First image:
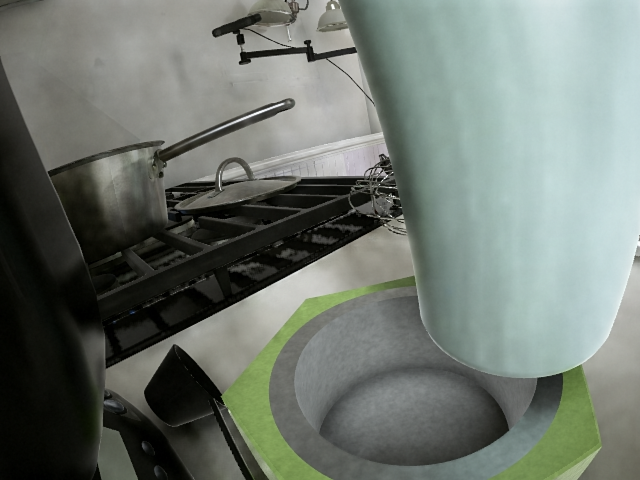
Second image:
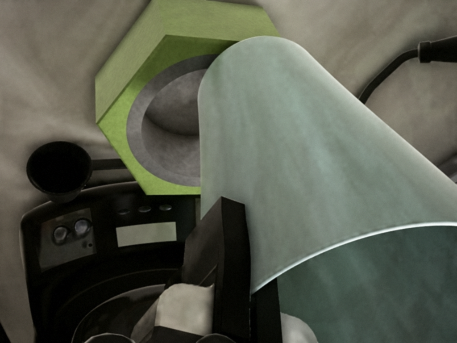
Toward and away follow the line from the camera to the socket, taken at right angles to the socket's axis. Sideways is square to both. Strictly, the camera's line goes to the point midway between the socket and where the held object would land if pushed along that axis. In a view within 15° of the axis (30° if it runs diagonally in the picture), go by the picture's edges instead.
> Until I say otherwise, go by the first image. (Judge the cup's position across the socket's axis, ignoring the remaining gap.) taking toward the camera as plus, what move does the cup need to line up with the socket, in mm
+14.9 mm

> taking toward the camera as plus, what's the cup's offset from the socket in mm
-14.9 mm

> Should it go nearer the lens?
Yes

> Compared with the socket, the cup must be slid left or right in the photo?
Left

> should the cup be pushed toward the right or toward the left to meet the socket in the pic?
toward the left

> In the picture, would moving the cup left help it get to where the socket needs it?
Yes

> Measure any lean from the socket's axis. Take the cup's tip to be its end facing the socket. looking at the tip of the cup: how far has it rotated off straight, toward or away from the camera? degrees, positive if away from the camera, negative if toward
-3°

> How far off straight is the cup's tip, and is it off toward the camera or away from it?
3°, toward the camera
